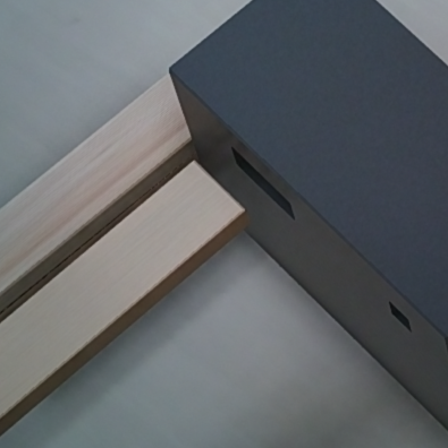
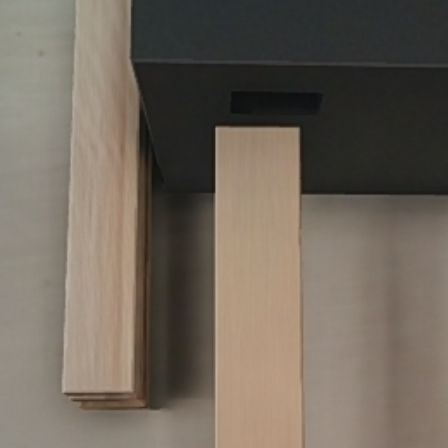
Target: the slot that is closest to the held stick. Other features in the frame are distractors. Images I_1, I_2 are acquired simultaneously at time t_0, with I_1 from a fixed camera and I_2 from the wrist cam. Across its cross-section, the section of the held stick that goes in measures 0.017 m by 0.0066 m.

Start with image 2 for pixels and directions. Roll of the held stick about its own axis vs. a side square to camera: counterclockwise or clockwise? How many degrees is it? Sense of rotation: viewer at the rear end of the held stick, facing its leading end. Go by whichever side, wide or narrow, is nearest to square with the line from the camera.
clockwise, 1°
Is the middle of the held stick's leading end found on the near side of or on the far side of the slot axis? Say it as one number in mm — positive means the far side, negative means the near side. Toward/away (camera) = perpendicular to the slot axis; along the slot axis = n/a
-2
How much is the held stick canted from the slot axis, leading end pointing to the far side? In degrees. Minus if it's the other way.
-1
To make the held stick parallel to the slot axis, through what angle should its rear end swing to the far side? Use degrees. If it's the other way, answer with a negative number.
-1
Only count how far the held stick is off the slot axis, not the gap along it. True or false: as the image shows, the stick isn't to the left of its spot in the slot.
False
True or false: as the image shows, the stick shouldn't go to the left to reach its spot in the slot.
True
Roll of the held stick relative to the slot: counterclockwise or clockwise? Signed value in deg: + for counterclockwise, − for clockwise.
1
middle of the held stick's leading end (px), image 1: [223, 191]
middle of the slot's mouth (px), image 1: [263, 183]
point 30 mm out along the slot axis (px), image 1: [153, 275]
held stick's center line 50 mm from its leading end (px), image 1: [38, 347]
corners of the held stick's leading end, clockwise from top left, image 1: [194, 158], [246, 209], [252, 223], [200, 172]
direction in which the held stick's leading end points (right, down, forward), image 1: [0.74, -0.63, 0.22]
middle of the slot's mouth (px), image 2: [275, 103]
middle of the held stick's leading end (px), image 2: [257, 133]
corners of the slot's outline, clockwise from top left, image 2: [229, 91], [323, 92], [318, 115], [230, 114]
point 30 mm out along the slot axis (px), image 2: [277, 242]
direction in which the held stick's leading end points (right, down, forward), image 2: [0.00, -0.99, 0.11]
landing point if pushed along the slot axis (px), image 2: [257, 99]
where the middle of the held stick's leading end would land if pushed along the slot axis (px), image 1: [250, 168]
